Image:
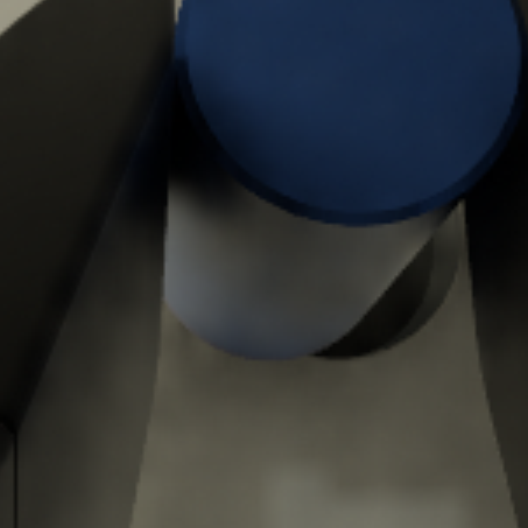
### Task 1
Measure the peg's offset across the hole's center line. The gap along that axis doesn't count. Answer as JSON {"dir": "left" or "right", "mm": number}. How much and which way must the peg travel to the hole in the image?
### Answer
{"dir": "right", "mm": 4.8}
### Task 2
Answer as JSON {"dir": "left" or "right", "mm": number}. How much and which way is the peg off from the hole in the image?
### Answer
{"dir": "left", "mm": 4.8}
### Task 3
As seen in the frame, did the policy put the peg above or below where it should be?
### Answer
Below
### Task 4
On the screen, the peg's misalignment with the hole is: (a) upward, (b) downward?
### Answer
(b) downward
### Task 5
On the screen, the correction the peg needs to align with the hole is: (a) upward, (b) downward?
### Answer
(a) upward
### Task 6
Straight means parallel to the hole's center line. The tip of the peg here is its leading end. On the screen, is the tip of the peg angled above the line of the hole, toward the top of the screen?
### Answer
No
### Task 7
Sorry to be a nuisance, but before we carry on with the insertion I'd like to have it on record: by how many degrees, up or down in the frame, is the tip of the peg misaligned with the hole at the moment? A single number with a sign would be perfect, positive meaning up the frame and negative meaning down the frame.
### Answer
-5°
